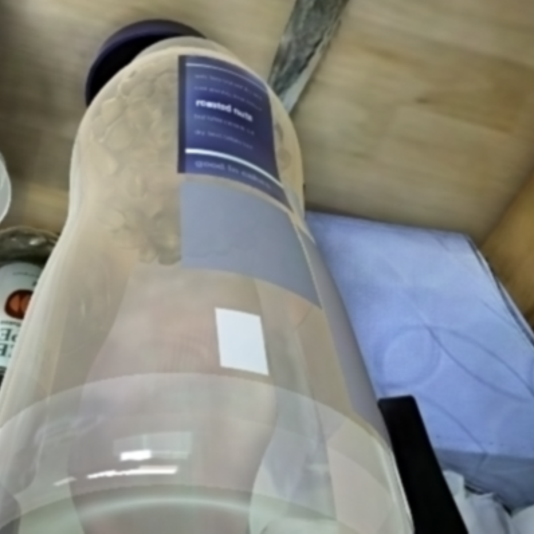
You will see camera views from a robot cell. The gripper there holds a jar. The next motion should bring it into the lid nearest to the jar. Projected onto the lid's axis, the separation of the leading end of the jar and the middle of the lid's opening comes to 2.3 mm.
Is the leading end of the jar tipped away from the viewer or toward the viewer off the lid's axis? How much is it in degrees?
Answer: 0.1° away

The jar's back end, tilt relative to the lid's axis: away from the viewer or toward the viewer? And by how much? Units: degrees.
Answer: 0.1° toward

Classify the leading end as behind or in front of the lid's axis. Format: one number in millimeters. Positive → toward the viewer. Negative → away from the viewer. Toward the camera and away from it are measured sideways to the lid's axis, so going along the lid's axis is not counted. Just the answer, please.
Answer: 1.3

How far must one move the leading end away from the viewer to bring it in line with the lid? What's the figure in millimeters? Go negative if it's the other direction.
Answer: 1.3

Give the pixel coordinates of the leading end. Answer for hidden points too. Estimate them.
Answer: [185, 100]

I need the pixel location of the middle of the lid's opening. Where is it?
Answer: [156, 99]

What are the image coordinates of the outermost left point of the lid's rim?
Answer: [88, 97]

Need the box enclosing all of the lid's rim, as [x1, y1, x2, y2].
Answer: [89, 35, 224, 157]

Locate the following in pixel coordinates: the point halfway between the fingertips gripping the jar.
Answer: [180, 409]

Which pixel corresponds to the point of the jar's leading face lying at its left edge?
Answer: [118, 98]

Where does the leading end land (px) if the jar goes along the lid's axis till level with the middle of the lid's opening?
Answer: [185, 98]

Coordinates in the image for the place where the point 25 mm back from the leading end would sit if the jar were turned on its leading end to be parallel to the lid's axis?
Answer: [185, 127]

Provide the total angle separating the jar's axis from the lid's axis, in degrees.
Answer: 0.2
